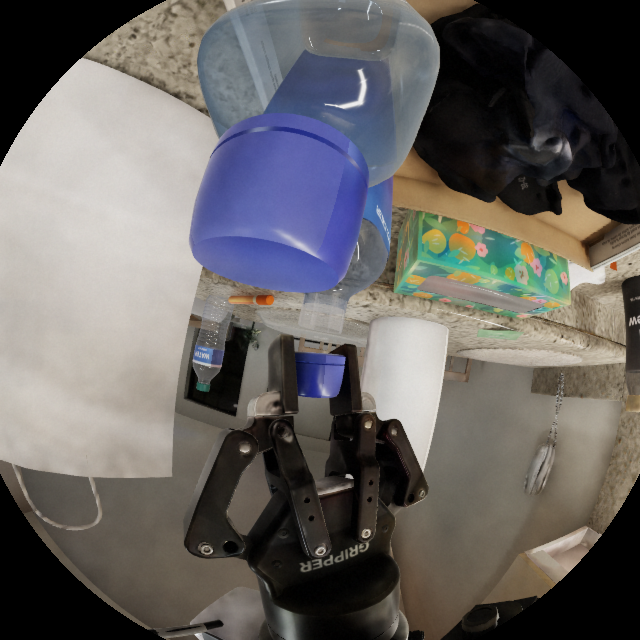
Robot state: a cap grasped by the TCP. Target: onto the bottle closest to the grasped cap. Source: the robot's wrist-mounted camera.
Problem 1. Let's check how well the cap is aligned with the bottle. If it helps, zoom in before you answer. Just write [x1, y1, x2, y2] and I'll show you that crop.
[290, 310, 400, 420]
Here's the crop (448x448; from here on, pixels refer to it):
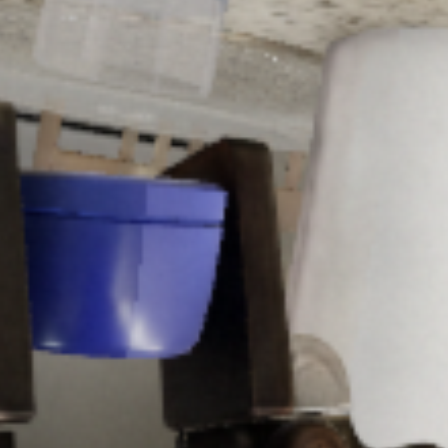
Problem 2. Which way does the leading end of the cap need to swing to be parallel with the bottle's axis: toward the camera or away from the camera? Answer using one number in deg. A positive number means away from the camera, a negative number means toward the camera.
-1
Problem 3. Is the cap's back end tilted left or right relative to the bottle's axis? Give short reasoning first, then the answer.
Leading end at [104, 177]
20 mm back along its center line: [92, 330]
If it were straight, that would be at [74, 328]
The difference has a component of 18.3 px right
At about 7.77 px/mm, that's 18.3 / 7.77 = 2.4 mm
Its back end leans asin(2.4 / 20) = 7° that way, so its leading end points left
=> right
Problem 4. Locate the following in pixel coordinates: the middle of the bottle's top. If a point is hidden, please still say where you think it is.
[123, 76]
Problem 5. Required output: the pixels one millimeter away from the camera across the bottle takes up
0.9
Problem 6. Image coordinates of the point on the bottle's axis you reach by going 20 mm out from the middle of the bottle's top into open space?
[95, 219]
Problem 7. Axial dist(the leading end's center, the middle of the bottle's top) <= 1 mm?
no
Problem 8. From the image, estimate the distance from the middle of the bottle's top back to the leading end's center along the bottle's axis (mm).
14.2
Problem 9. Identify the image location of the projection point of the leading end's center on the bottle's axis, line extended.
[103, 177]
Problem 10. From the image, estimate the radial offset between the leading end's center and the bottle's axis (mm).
7.7
